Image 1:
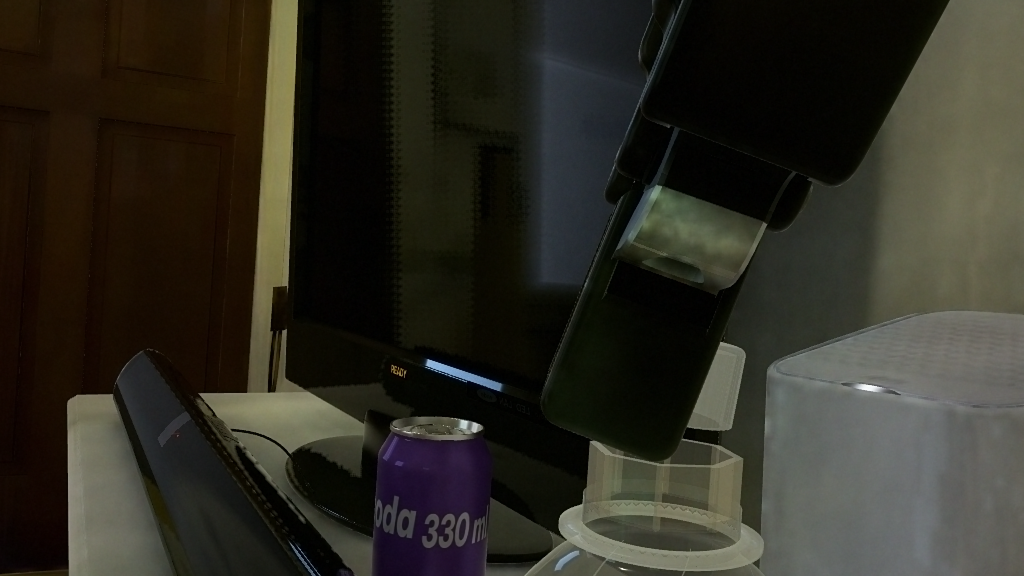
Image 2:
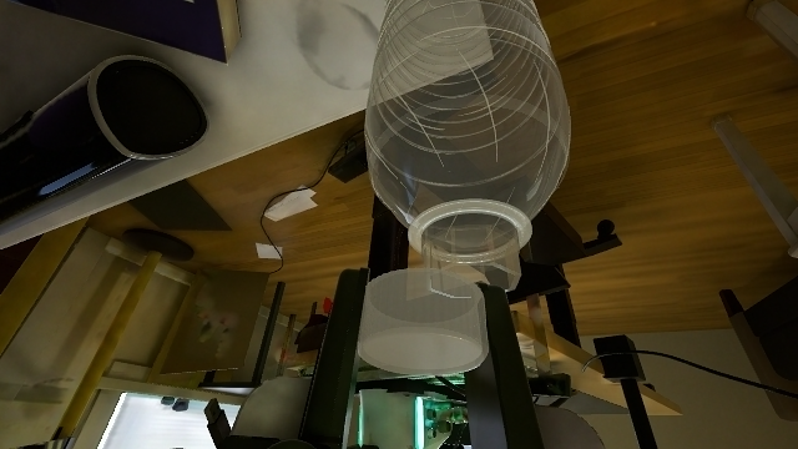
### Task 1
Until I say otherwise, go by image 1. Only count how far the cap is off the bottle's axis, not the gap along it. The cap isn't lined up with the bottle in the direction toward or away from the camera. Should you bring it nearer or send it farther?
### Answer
Nearer
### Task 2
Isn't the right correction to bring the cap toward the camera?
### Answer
Yes
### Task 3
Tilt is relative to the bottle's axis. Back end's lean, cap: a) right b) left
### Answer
a
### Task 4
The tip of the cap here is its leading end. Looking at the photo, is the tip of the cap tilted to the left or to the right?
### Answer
To the left.
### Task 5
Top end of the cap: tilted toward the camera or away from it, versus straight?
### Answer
Away
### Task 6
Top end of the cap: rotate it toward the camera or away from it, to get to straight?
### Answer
Toward
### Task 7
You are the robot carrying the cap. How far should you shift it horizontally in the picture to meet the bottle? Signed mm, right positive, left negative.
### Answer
+3.6 mm
